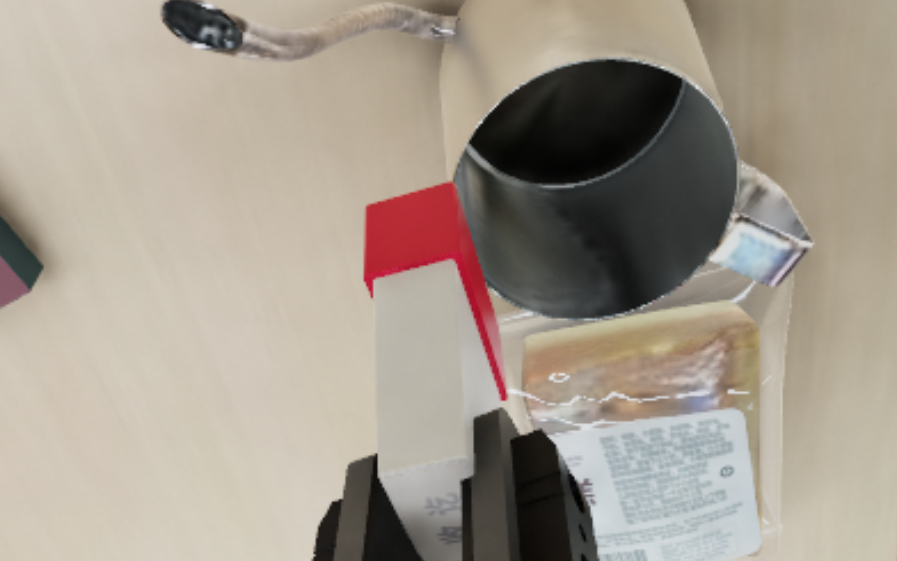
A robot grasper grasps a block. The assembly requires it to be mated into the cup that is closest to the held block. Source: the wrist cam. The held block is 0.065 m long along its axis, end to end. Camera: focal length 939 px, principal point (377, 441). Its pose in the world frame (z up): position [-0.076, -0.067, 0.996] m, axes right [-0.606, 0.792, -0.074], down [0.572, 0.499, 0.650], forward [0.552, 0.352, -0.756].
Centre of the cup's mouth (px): (591, 201)
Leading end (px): (435, 270)
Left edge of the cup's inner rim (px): (453, 217)
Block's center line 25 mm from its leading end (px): (440, 355)
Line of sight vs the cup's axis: 27°
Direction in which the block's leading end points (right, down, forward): [0.00, -0.74, 0.67]
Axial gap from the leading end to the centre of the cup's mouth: 30.1 mm
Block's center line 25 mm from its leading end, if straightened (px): (432, 341)
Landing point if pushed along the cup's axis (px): (439, 201)
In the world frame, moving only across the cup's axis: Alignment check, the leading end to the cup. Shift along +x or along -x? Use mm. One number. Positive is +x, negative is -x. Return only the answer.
-21.7
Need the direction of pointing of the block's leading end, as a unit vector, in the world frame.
[-0.06, -0.13, -0.99]
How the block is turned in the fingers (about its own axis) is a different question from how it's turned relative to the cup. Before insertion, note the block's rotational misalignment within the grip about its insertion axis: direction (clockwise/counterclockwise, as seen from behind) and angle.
Clockwise, 11°
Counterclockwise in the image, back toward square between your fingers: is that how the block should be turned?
Yes
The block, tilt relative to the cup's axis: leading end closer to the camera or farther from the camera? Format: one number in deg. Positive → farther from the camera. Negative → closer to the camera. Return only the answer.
-8
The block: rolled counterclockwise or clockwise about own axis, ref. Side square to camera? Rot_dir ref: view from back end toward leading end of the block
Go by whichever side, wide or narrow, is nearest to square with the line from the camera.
Counterclockwise
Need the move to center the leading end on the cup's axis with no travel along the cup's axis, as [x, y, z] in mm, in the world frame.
[-21.7, 26.0, 0.0]
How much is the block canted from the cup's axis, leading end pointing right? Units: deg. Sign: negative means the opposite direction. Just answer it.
-3
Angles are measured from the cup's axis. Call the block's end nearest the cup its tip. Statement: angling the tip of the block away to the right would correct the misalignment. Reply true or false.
true
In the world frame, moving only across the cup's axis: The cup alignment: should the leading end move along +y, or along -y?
+y
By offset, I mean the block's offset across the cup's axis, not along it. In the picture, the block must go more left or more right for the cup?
More right
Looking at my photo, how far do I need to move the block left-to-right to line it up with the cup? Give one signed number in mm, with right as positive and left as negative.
+33.6 mm
